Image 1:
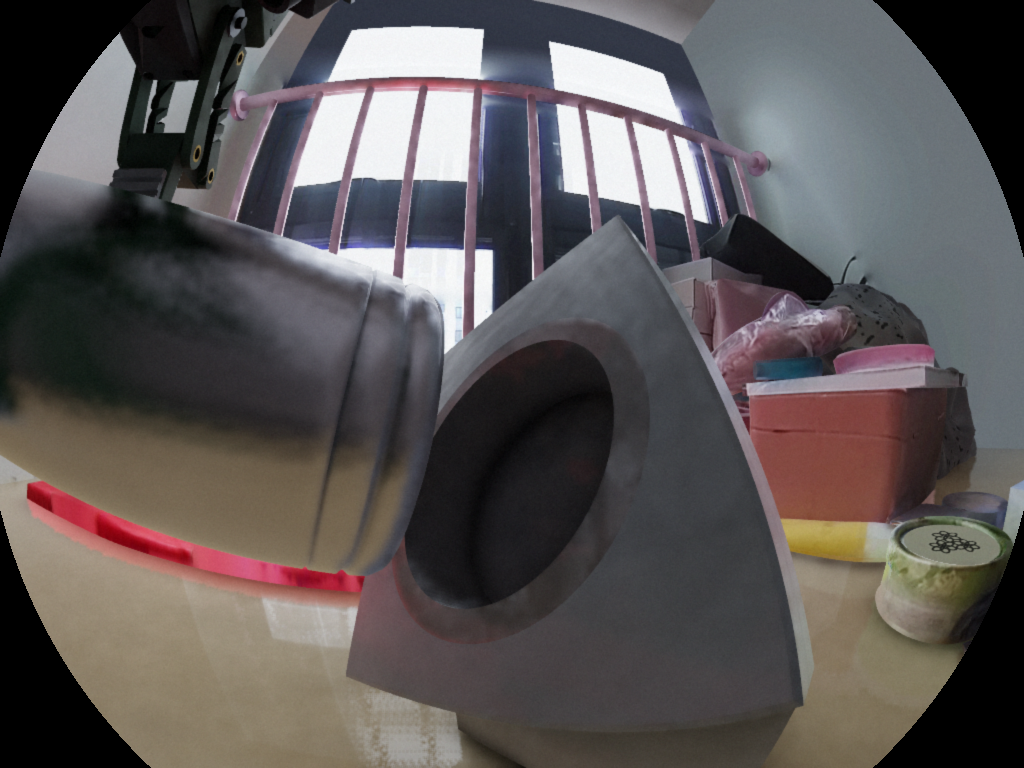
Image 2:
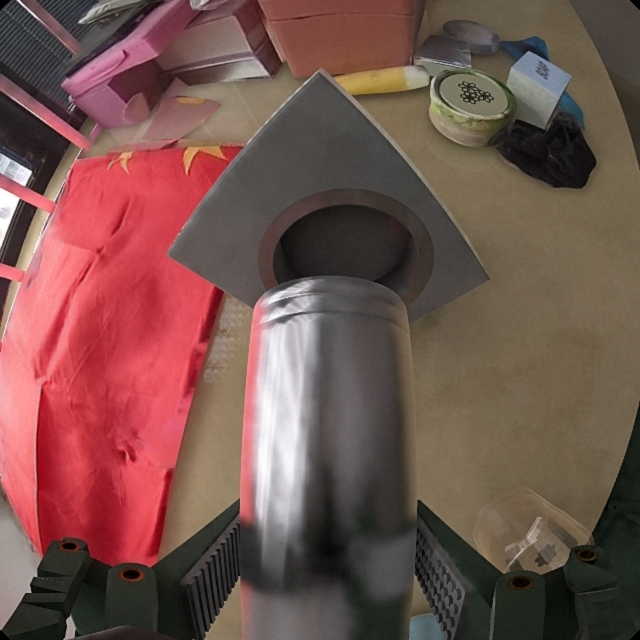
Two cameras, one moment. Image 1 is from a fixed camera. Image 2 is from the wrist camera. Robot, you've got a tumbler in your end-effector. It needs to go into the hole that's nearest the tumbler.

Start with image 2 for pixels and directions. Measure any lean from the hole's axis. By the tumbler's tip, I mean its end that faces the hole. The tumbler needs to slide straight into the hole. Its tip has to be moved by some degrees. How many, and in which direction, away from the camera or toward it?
17 degrees, away from the camera.
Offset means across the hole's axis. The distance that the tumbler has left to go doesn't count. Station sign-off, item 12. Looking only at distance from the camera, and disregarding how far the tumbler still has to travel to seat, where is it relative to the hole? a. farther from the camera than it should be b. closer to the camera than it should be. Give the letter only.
a
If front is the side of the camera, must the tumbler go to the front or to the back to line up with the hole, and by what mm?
To the front, 5.6 mm.
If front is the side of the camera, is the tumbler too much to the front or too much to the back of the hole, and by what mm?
Too much to the back, 5.6 mm.
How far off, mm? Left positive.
7.6 mm
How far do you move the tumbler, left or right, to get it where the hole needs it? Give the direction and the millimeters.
7.6 mm right
